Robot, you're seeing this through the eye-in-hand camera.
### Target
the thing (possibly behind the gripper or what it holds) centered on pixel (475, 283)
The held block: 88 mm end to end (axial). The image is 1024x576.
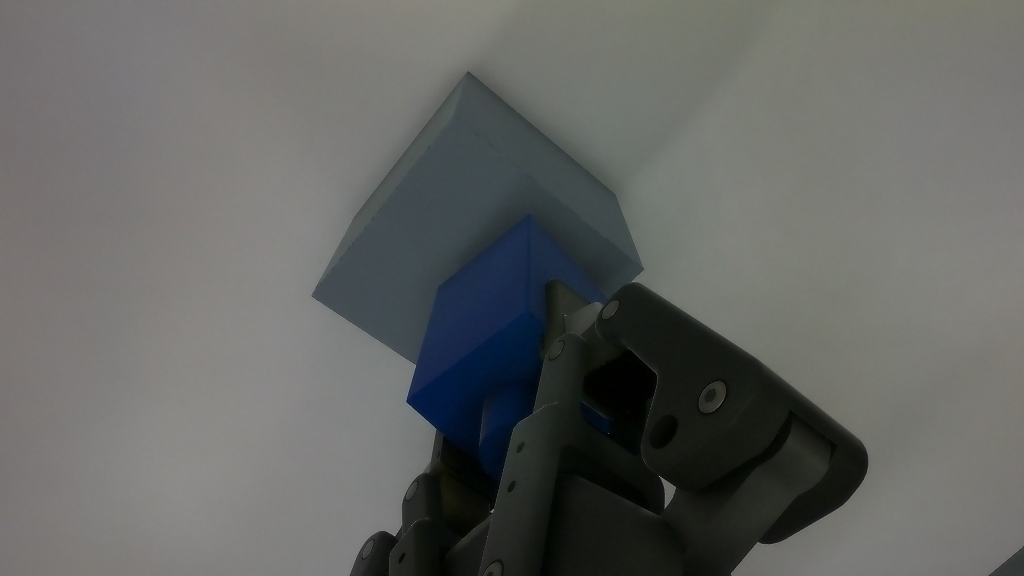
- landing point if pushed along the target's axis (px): (522, 281)
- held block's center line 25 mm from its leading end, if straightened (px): (524, 329)
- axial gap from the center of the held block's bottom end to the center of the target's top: 9.3 mm

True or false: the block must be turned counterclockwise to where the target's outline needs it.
True

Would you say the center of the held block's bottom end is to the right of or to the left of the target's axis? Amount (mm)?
17.7 mm right
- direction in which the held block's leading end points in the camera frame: [0.03, -0.45, 0.89]

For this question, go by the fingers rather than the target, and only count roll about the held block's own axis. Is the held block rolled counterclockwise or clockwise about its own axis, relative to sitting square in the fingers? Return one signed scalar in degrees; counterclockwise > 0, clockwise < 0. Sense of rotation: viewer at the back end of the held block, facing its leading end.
-9.4

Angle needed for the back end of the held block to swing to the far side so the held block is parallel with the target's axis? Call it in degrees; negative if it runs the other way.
+1.0

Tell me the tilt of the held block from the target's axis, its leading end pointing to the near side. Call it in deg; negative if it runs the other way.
-1.0

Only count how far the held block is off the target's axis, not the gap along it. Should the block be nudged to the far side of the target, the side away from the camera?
Yes

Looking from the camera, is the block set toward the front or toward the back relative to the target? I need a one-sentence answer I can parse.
It is set toward the front.
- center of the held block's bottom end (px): (523, 293)

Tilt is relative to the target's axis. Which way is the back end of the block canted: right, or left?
It's canted left.

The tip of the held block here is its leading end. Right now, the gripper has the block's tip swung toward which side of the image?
Right
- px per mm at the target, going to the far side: 2.3
